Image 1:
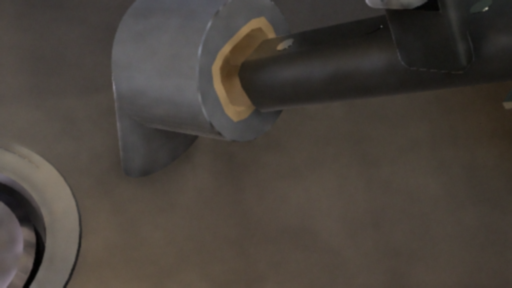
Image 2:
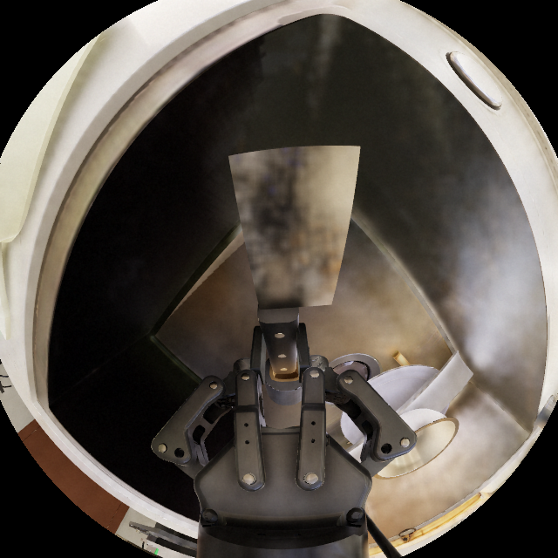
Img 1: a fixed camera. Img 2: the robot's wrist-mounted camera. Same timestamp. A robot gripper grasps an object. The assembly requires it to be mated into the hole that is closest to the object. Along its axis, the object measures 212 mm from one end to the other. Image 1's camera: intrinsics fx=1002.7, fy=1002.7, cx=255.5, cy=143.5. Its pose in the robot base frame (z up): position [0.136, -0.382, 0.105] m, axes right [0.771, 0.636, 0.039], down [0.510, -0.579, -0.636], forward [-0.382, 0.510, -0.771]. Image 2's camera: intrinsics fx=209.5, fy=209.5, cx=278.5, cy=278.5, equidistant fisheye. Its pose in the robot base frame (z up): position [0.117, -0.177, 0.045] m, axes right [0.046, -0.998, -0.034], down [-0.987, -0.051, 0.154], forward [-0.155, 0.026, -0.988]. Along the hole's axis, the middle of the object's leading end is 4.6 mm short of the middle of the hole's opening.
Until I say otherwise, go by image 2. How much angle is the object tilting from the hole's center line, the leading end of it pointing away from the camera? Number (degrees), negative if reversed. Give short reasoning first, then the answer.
Leading end at (284, 365)
50 mm back along its center line: (281, 348)
If it were straight, that would be at (282, 337)
The difference has a component of 10.3 px closer to the camera
At about 0.85 px/mm, that's 10.3 / 0.85 = 12.1 mm
Its tail end leans asin(12.1 / 50) = 14° that way, so its leading end points farther from the camera
=> 14
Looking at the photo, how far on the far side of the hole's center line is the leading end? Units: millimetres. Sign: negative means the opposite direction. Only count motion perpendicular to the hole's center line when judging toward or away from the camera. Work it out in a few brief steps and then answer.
Image 2: leading end at (284, 365), hole at (286, 370)
Image 1: leading end at (265, 74), hole at (249, 68)
Let g be the gap along the axis, d the offset away from image 2's camera, and s the offset to the right in image 2
s ≈ -1.8 mm
In image 2 it looks 5.6 mm out along the axis: 0.51 g + 0.86 d + 0.01 s = 5.6
In image 1 it looks 6.1 mm out along the axis: 0.76 g + 0.44 d - 0.48 s = 6.1
Solving: g = 4.7 mm, d = 3.7 mm
=> 3.7
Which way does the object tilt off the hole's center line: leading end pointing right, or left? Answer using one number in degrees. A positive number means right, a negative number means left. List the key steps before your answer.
Leading end at (284, 365)
50 mm back along its center line: (281, 348)
If it were straight, that would be at (282, 337)
The difference has a component of 1.1 px left
At about 1.09 px/mm, that's 1.1 / 1.09 = 1.0 mm
Its tail end leans asin(1.0 / 50) = 1° that way, so its leading end points right
=> 1
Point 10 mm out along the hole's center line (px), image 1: (270, 70)
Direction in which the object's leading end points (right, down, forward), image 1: [-0.66, 0.06, 0.75]
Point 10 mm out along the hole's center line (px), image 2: (285, 365)
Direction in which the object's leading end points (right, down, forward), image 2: [0.06, 0.66, 0.75]
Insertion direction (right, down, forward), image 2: [0.06, 0.82, 0.57]
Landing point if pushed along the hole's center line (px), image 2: (284, 367)
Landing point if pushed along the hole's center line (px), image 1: (255, 73)
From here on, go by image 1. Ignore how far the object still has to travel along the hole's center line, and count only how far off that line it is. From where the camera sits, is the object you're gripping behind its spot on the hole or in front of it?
Behind
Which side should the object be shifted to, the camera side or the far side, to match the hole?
The camera side, 3.9 mm.
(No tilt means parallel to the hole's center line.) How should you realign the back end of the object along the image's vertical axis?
Tilt it down
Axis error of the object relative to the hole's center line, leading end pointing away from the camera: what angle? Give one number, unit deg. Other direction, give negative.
9
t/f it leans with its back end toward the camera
true
